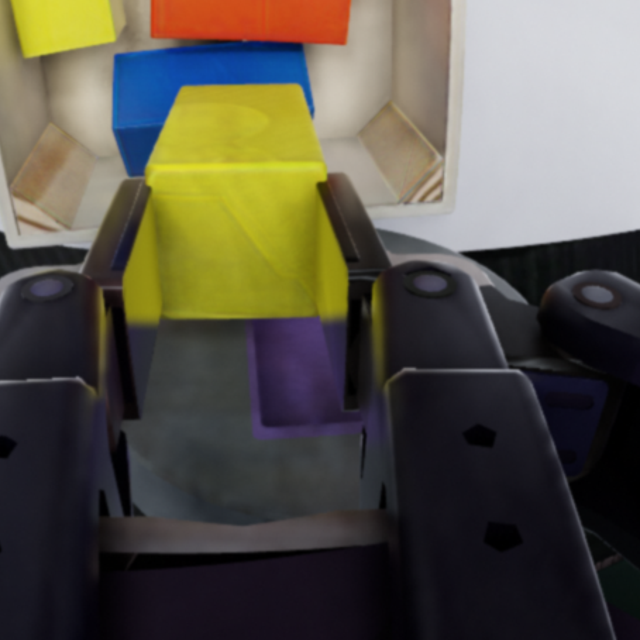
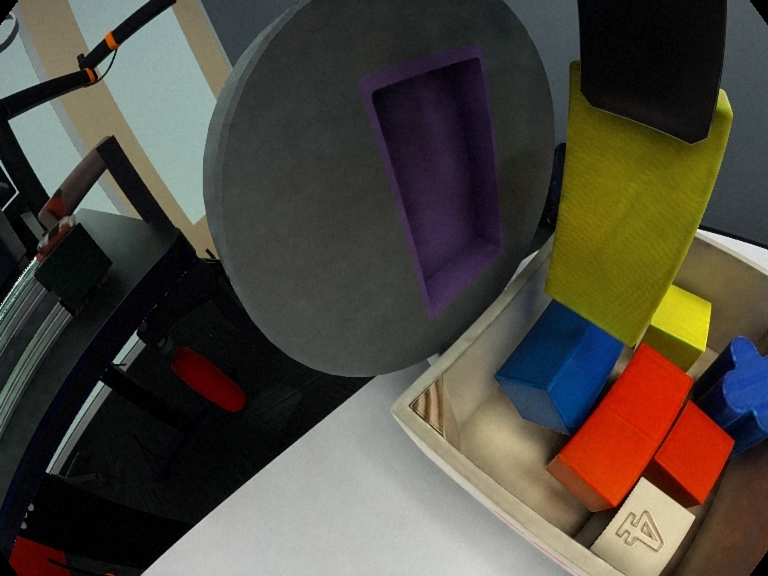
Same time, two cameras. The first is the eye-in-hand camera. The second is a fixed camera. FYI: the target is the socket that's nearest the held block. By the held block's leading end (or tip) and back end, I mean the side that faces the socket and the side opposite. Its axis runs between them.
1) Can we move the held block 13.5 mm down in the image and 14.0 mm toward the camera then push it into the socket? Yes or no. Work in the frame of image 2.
No. Tilt the held block's back end 3° up in the image, pivoting on its leading end. Roll it 3° counterclockwise, as seen from its back end. Then make that move, and slide it straight in.

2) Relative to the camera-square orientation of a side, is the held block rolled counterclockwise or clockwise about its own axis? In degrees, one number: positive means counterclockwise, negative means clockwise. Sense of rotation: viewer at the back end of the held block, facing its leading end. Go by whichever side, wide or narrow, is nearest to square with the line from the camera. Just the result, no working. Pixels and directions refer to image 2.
27
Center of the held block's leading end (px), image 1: (241, 247)
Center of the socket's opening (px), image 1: (323, 331)
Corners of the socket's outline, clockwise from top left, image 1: (247, 265), (367, 261), (423, 415), (261, 427)
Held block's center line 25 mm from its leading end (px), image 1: (239, 134)
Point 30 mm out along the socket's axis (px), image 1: (328, 219)
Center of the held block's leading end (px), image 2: (583, 176)
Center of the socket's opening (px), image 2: (456, 191)
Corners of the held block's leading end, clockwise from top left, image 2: (566, 58), (611, 54), (584, 241), (540, 293)
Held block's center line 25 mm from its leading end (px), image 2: (677, 220)
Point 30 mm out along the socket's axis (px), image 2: (563, 233)
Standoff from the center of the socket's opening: 25.8 mm
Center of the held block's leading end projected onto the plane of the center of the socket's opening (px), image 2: (498, 152)
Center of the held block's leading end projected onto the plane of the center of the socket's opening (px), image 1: (244, 343)
